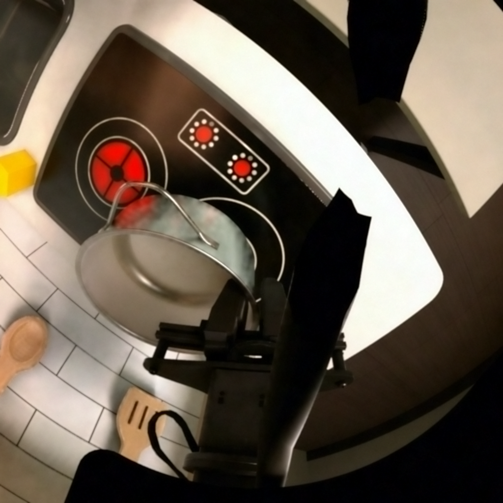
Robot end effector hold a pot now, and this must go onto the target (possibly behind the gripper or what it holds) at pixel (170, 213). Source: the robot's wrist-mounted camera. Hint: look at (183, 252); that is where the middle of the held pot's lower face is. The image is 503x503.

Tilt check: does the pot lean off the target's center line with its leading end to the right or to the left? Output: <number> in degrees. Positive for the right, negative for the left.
2
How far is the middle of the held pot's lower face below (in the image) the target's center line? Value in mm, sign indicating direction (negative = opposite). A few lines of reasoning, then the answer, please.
Leading end at (183, 252), target at (170, 213)
Gap along the axis ≈ 21.6 mm
Pushed straight on, it lands at (190, 240)
Its miss has a component of 26.6 px toward the bottom of the picture
Scale that way ≈ 1.16 px/mm
Offset = 26.6 / 1.16 = 22.9 mm
So: 22.9
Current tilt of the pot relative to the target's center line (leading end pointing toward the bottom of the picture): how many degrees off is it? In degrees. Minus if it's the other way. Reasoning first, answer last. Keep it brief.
Leading end at (183, 252)
50 mm back along its center line: (161, 306)
If it were straight, that would be at (159, 293)
The difference has a component of 14.9 px toward the bottom of the picture
At about 1.33 px/mm, that's 14.9 / 1.33 = 11.2 mm
Its back end leans asin(11.2 / 50) = 13° that way, so its leading end points toward the top of the picture
So: -13
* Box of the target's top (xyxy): [35, 30, 362, 348]
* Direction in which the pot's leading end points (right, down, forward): [0.09, -0.66, 0.75]
